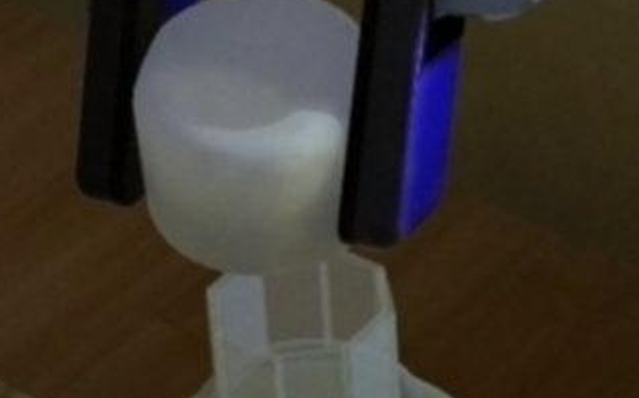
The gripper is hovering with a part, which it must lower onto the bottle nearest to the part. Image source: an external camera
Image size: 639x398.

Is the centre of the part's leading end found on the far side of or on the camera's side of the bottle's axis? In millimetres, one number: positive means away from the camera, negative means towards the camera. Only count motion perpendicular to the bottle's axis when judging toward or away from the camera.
0
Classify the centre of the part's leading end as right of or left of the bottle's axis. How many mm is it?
3 mm left
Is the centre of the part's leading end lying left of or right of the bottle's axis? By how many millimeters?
3 mm left
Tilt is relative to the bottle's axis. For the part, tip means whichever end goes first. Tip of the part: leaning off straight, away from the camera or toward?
Away
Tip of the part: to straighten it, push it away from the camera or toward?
Toward
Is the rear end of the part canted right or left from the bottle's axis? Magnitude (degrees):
2.5° left
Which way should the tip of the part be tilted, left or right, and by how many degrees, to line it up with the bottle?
Left, 2.5 degrees
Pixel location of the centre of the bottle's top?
[300, 300]
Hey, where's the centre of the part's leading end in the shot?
[269, 184]
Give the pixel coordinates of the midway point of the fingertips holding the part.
[257, 203]
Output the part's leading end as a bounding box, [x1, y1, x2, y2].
[147, 95, 391, 277]
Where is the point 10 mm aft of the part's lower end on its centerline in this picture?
[260, 123]
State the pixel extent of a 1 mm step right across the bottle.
8.6
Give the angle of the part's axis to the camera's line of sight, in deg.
42.8
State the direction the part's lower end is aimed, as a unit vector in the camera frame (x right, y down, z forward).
[0.08, 0.71, 0.70]
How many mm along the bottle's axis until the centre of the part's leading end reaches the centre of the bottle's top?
17 mm
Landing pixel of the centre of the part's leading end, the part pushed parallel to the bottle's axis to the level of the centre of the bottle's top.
[277, 299]
